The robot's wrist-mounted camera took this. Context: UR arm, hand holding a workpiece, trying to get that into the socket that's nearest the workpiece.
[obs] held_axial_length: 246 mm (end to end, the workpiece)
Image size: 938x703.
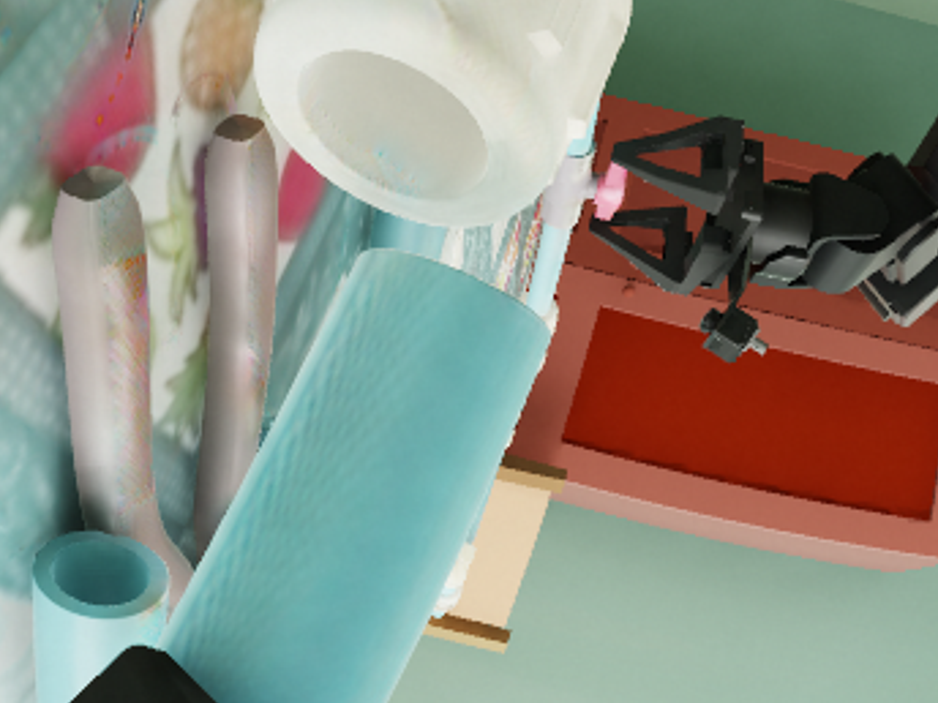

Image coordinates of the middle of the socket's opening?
(389, 132)
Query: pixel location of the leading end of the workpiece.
(458, 291)
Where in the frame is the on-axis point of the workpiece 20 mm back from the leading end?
(372, 472)
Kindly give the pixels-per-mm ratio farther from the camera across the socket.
5.4
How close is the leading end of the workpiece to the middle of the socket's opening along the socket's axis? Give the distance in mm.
11.7 mm
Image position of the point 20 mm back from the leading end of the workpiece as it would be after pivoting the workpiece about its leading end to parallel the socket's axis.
(374, 467)
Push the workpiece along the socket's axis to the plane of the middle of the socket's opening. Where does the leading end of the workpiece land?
(498, 201)
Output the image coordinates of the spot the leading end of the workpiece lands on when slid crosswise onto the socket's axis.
(340, 218)
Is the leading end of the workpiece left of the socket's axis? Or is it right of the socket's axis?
Right
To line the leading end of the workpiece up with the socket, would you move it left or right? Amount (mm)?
13.7 mm left
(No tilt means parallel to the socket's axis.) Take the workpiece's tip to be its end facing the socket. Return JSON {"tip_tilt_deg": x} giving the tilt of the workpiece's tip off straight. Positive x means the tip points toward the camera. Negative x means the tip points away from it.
{"tip_tilt_deg": 10}
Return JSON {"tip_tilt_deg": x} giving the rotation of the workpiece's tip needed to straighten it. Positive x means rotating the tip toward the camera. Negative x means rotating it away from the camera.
{"tip_tilt_deg": -10}
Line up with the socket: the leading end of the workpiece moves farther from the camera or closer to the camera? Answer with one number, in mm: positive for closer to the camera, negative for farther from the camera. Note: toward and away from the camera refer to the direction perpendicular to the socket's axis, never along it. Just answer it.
+2.6
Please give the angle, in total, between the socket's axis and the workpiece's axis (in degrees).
10
